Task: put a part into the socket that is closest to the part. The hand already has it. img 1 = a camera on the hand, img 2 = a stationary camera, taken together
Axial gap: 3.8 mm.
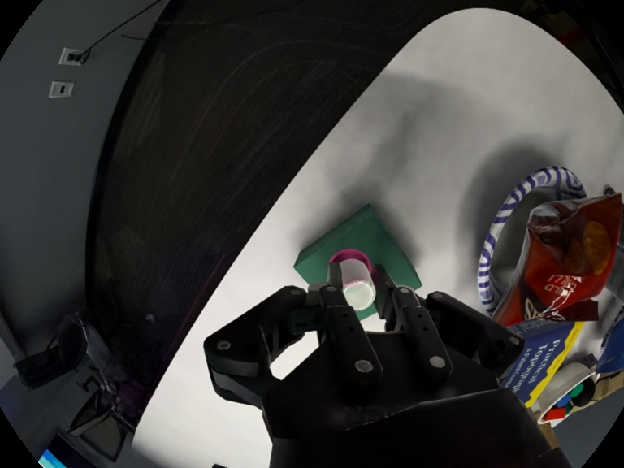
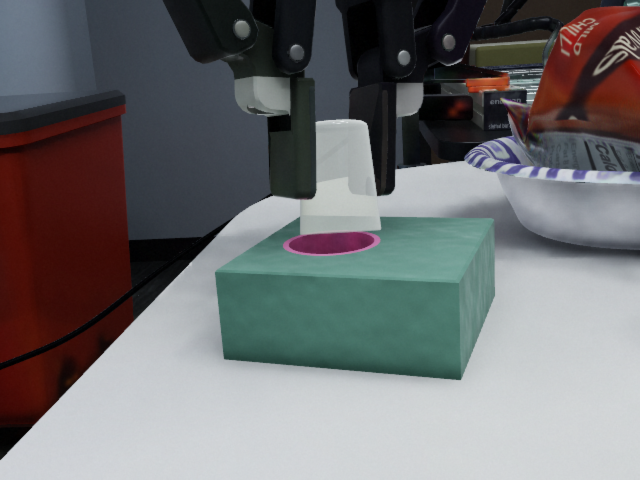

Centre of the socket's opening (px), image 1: (349, 268)
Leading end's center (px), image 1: (351, 275)
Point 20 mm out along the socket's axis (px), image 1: (349, 282)
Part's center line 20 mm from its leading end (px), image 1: (355, 286)
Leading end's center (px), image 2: (340, 232)
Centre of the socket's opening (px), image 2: (331, 242)
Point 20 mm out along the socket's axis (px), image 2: (327, 183)
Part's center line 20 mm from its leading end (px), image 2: (337, 171)
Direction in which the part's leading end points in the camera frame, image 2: [0.06, 1.00, 0.02]
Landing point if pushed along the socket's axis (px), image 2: (341, 243)
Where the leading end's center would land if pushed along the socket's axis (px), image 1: (351, 273)

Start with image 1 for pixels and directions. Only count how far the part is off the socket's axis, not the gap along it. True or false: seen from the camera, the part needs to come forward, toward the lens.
True

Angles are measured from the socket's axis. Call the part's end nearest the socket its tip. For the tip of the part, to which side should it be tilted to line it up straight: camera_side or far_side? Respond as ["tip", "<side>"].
["tip", "camera_side"]

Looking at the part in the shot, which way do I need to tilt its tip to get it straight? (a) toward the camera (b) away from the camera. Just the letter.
a

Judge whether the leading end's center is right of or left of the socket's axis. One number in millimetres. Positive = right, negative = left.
1.0

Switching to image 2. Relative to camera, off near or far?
Near
